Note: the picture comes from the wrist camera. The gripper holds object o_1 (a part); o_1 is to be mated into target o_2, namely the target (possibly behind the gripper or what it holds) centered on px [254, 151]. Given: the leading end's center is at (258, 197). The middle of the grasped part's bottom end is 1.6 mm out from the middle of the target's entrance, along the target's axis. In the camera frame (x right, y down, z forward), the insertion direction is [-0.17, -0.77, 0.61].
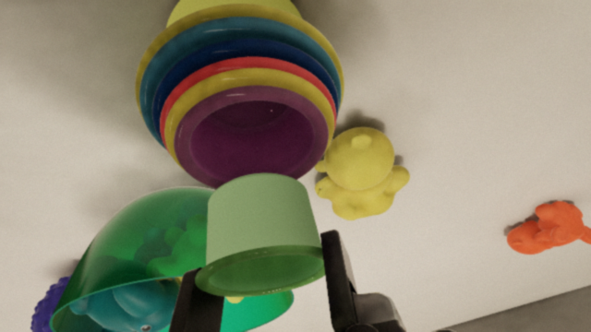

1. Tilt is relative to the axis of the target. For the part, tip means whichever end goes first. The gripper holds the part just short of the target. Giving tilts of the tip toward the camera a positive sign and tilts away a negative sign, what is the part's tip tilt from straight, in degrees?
+4°
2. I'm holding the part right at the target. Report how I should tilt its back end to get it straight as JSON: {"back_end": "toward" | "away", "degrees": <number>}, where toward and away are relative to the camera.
{"back_end": "toward", "degrees": 4}
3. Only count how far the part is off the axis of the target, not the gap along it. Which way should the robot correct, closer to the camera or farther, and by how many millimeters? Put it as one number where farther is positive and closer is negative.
-30.1 mm
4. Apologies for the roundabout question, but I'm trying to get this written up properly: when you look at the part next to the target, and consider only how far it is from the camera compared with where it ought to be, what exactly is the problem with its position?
It's too far from the camera
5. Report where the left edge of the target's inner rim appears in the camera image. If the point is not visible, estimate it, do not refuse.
(189, 158)
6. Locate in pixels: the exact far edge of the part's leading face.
(261, 217)
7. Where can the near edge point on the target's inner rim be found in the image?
(248, 101)
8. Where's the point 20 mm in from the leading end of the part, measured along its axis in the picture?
(263, 238)
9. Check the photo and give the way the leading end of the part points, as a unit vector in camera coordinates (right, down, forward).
[-0.16, -0.81, 0.56]
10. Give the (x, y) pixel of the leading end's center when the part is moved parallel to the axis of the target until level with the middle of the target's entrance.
(258, 194)
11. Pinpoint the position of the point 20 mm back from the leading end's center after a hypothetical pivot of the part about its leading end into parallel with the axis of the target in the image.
(263, 236)
